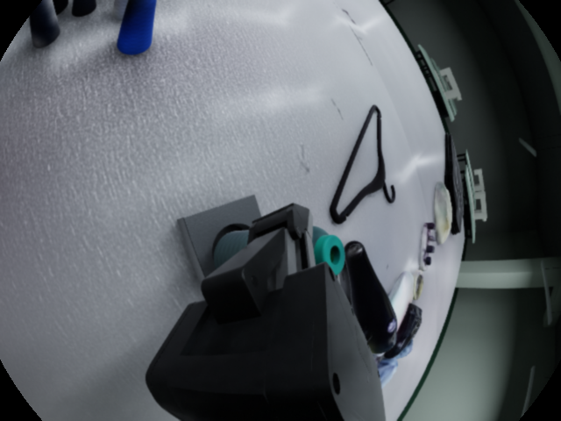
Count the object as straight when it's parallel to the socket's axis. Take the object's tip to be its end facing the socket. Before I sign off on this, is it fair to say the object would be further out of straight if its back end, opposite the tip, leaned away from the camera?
Yes
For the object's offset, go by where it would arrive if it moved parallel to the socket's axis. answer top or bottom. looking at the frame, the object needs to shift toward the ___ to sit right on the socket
top
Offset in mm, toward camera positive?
5 mm
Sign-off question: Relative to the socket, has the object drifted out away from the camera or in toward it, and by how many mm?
In toward the camera, 5 mm
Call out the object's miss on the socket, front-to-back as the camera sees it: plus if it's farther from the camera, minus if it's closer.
-5 mm
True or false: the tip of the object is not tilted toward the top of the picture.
True
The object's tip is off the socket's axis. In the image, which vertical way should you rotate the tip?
Up
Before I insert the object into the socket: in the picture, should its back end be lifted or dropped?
Dropped
